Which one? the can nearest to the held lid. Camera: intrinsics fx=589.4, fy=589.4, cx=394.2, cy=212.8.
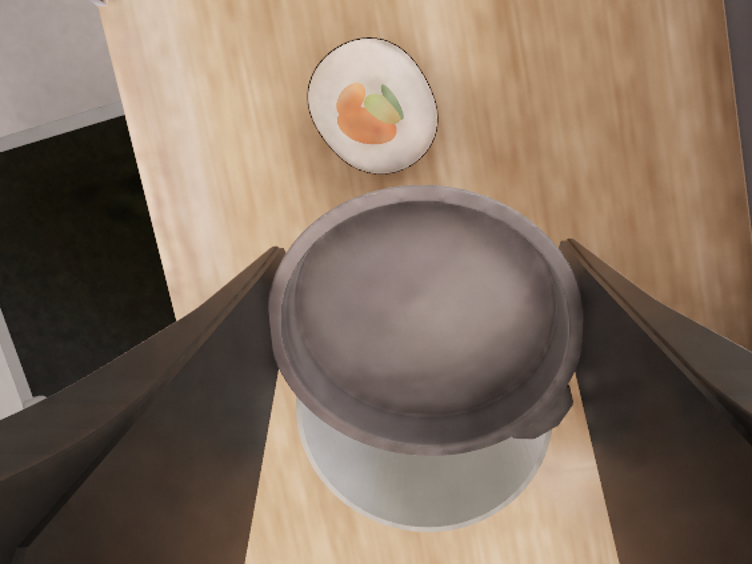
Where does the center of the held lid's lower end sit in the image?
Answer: (424, 308)
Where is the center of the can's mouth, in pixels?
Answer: (422, 412)
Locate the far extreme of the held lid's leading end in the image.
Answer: (421, 412)
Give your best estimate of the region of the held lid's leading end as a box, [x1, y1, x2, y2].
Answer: [294, 185, 558, 412]
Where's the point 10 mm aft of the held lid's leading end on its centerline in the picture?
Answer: (423, 334)
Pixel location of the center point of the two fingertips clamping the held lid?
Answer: (416, 253)
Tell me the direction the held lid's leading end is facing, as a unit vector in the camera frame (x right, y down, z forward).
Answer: [0.07, -0.39, 0.92]
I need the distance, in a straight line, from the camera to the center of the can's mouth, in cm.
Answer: 15.3 cm
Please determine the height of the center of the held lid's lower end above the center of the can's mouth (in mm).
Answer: 8.4 mm
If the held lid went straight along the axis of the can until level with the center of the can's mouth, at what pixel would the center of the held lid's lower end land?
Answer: (424, 298)
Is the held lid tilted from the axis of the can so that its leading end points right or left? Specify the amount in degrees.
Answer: 0 degrees
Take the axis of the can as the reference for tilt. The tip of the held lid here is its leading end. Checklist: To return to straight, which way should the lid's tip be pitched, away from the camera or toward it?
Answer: The tip should be pitched 15° away from the camera.
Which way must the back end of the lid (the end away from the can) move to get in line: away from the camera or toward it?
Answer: Toward it
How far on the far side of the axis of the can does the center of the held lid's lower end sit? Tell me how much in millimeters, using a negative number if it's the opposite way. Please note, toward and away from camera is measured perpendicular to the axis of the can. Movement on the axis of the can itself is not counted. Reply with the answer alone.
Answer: -28.9
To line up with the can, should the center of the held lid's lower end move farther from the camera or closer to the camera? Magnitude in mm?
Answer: Farther, 28.9 mm
